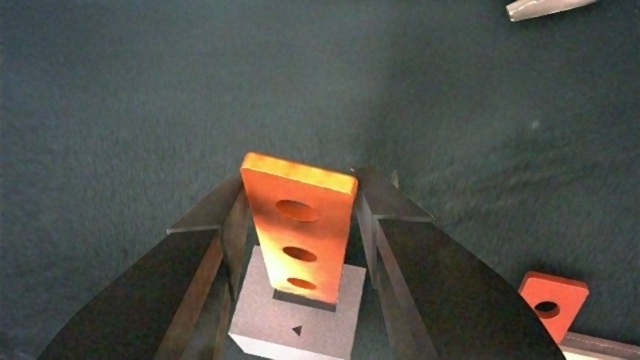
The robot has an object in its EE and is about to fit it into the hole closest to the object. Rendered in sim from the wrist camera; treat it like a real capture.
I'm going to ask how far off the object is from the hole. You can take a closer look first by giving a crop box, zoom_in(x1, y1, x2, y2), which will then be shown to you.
zoom_in(210, 160, 400, 350)
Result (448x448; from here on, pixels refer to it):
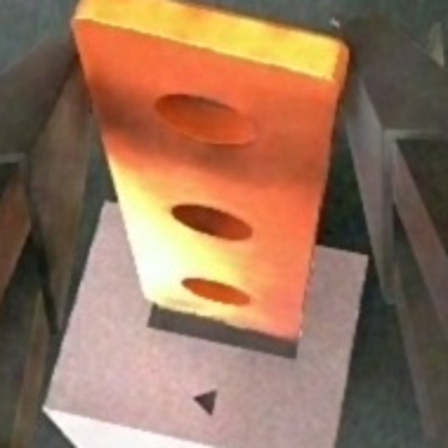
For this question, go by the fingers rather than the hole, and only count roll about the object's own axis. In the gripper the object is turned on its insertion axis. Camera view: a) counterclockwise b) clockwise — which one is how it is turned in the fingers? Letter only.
b
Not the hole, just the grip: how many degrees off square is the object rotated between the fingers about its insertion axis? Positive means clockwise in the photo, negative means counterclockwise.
17°
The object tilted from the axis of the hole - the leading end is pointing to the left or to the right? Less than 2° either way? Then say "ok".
ok
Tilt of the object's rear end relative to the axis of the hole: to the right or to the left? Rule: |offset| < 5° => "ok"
ok
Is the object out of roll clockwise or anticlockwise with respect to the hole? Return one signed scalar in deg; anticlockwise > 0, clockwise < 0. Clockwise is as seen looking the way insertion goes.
-2
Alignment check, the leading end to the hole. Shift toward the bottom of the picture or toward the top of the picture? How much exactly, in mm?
0.3 mm up
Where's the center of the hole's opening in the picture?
(224, 328)
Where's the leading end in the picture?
(223, 307)
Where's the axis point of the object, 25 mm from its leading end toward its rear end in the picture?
(222, 267)
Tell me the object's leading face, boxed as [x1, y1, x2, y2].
[146, 275, 301, 340]
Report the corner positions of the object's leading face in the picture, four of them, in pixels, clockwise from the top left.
(154, 275), (301, 314), (295, 340), (146, 301)
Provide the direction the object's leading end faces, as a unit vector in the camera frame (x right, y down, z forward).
[-0.02, 0.48, 0.88]
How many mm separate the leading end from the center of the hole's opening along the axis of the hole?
Unclear from nearly end-on: roughly 0 to 21 mm. A side view would help.
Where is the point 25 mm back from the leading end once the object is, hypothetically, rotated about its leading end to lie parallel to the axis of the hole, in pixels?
(219, 268)
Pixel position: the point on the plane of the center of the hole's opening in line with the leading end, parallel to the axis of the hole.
(226, 329)
